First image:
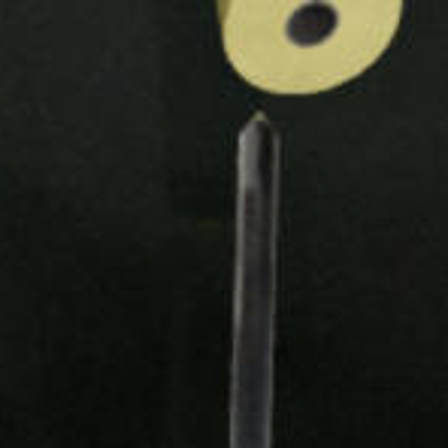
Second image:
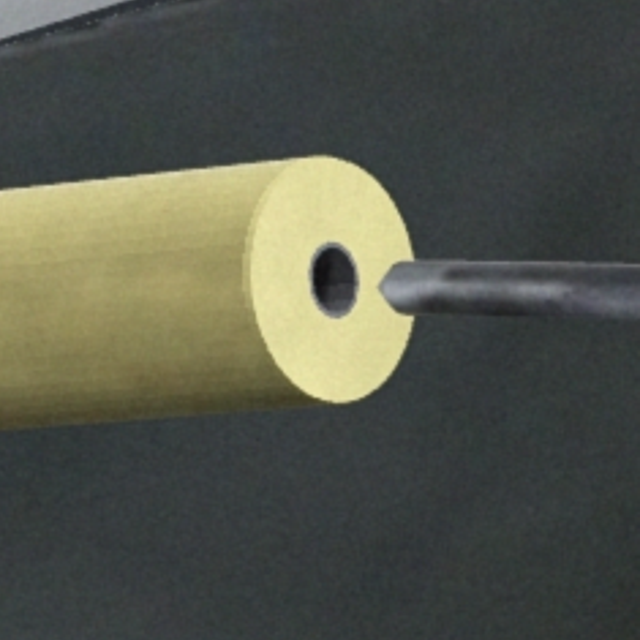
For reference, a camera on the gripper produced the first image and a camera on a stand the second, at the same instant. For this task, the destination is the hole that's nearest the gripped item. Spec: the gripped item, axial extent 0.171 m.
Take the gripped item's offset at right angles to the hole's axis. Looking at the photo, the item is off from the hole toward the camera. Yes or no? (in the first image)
Yes
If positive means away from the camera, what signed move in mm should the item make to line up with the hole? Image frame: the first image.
+4.2 mm
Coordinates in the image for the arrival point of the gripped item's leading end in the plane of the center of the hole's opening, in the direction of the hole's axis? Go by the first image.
[244, 5]
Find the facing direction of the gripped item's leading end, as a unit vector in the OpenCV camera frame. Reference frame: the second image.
[-0.56, -0.02, 0.83]
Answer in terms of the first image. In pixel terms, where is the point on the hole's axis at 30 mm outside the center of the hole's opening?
[355, 315]
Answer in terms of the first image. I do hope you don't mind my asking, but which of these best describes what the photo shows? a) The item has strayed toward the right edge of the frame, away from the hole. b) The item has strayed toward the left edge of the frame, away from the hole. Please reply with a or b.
b
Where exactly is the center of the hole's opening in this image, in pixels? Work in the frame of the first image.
[312, 24]
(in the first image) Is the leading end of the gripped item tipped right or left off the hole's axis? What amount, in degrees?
right, 9 degrees
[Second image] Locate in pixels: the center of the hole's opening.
[334, 280]
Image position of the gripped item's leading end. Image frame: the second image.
[376, 287]
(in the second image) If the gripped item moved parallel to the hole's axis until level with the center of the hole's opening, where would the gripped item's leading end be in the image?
[264, 297]
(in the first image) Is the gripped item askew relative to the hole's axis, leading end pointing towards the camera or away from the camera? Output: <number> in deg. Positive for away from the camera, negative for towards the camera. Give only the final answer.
3
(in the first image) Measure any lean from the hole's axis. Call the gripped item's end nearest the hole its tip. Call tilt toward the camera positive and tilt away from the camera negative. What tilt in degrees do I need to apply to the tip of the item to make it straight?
+3°
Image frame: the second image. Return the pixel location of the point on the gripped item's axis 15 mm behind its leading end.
[517, 288]
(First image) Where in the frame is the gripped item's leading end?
[259, 110]
